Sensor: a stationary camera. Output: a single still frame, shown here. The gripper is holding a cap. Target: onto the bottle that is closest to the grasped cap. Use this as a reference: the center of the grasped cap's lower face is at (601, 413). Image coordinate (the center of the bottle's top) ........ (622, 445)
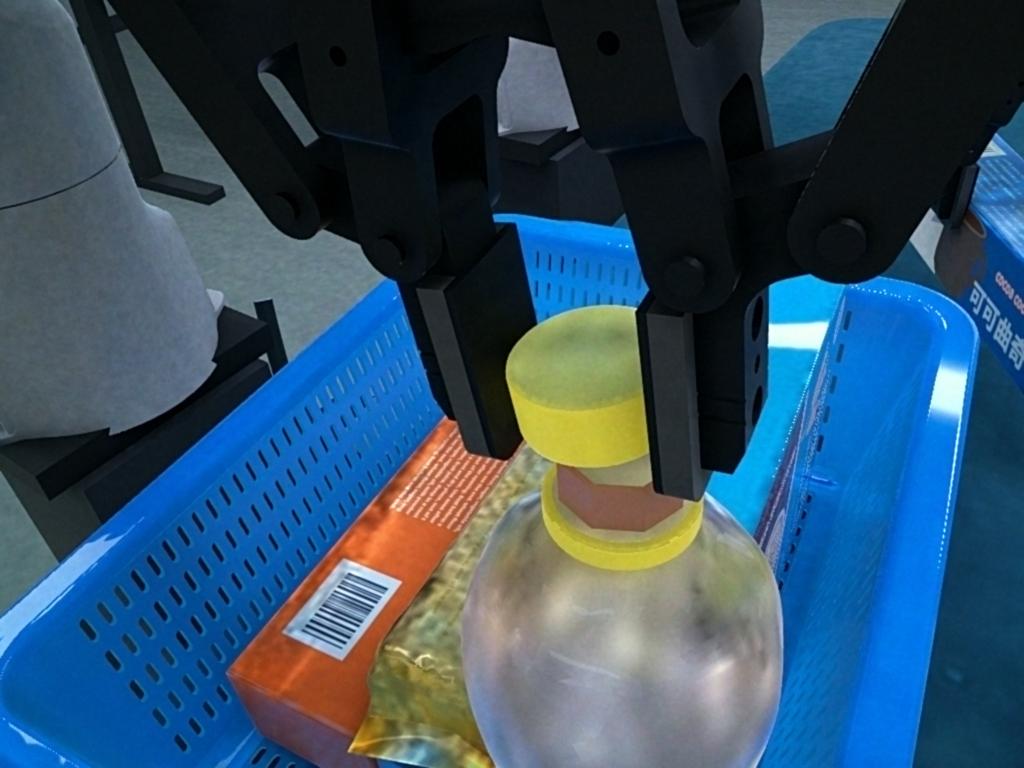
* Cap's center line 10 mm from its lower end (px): (593, 368)
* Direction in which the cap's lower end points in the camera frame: [0.21, 0.78, 0.59]
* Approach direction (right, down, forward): [0.07, 0.78, 0.62]
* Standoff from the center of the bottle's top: 5.7 mm
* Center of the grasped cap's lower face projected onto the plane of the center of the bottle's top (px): (602, 437)
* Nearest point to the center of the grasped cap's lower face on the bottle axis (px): (622, 421)
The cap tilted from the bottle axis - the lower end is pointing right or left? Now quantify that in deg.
8° right
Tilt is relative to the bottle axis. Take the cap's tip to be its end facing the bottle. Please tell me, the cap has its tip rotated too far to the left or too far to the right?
Too far to the right.
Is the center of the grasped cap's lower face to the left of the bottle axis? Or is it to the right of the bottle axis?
Left
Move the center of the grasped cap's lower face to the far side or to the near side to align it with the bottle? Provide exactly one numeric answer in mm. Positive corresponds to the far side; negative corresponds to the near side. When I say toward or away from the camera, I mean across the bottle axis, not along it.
-2.1
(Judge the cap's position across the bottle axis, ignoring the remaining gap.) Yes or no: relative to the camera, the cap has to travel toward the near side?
Yes
